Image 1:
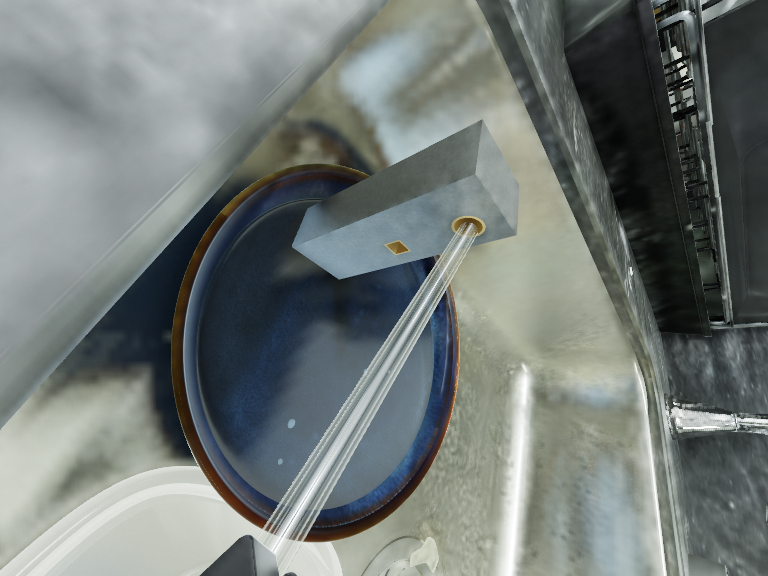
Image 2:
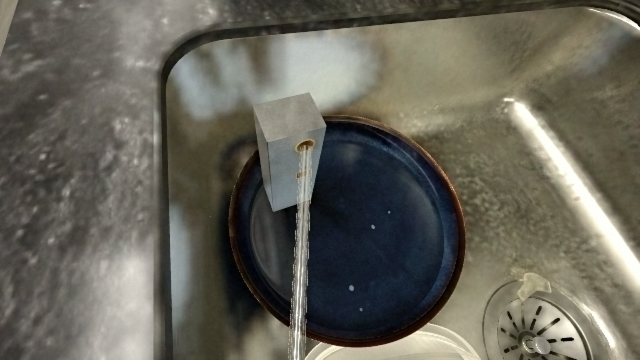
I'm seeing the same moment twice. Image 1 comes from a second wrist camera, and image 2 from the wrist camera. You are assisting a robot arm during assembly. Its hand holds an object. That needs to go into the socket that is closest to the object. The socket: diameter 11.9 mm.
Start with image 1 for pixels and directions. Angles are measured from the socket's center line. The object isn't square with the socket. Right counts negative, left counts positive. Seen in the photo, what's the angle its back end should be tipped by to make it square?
-13.3°

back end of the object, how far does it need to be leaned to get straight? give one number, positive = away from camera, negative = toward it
+19.7°

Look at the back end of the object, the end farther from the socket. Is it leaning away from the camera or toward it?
Toward it

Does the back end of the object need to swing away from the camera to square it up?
Yes
